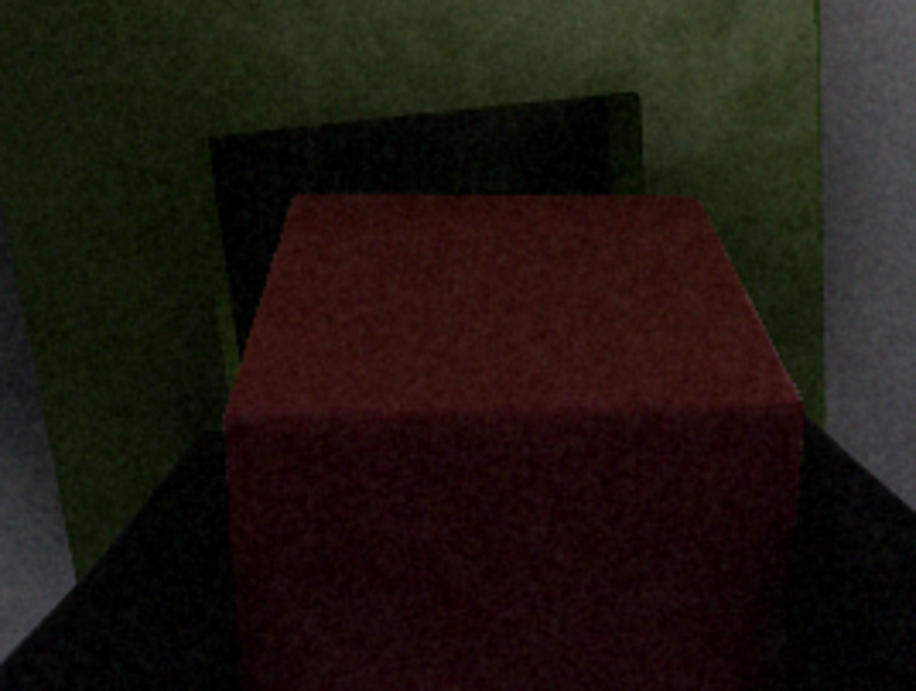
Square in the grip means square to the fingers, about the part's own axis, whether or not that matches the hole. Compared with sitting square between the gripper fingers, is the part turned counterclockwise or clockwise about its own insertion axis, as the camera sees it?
Clockwise
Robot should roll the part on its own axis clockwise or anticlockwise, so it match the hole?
anticlockwise
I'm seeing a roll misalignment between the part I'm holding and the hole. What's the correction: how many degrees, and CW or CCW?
5° CCW
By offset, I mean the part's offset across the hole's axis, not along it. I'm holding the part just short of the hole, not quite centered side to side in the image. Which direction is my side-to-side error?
Rightward.
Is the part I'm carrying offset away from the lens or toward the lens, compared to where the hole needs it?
It's offset away from the lens.
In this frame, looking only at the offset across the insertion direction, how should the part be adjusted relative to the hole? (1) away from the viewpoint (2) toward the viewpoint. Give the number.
2
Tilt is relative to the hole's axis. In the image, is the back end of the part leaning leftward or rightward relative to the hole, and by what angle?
Leftward, 7°
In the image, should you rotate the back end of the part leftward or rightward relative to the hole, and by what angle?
Rightward, 7°
